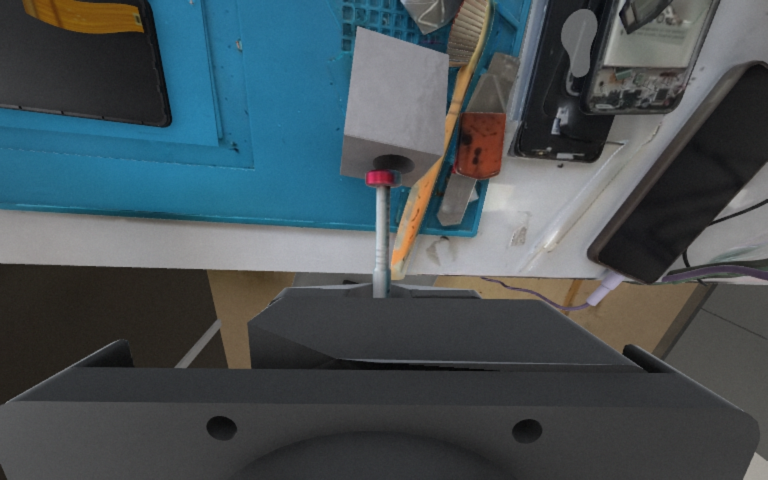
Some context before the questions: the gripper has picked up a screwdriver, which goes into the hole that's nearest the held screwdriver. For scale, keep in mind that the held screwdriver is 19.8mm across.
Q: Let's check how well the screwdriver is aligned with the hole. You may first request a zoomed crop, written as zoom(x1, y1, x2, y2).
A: zoom(290, 130, 470, 310)
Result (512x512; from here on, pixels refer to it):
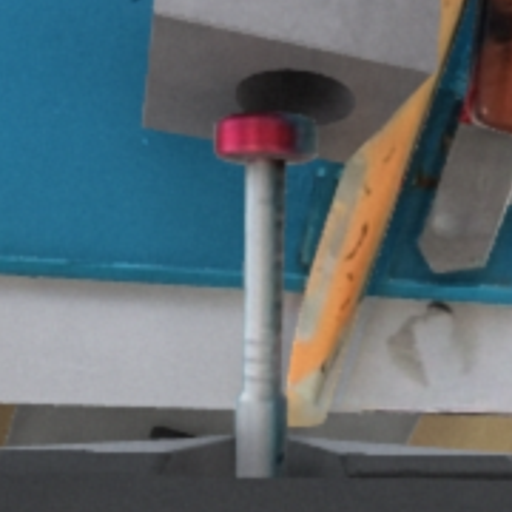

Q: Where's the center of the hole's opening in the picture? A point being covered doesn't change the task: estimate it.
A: (294, 100)

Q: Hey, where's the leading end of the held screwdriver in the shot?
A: (266, 121)

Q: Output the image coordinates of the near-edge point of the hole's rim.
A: (298, 69)

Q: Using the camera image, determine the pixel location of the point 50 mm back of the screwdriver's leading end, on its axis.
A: (262, 379)

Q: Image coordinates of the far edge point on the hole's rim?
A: (291, 126)

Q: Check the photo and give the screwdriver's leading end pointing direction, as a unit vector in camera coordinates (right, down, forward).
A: [0.02, -1.00, -0.09]

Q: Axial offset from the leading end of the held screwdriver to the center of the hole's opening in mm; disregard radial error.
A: 4 mm

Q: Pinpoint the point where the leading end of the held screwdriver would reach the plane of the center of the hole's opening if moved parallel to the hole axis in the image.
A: (268, 102)

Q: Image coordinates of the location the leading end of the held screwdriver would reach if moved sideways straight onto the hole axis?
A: (292, 120)

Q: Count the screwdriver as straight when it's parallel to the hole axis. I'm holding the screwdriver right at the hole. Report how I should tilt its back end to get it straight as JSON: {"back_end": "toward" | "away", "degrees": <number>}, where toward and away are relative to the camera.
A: {"back_end": "toward", "degrees": 13}

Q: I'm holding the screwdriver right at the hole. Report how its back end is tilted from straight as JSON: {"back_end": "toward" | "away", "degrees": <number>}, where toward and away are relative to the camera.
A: {"back_end": "away", "degrees": 13}

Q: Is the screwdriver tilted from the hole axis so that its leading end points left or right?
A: left

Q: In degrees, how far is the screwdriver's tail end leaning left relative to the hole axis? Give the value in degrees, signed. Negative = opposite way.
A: -4

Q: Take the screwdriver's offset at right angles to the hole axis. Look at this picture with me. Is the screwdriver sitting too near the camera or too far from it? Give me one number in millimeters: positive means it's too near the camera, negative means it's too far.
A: -2 mm

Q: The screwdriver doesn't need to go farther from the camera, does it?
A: No, it doesn't.
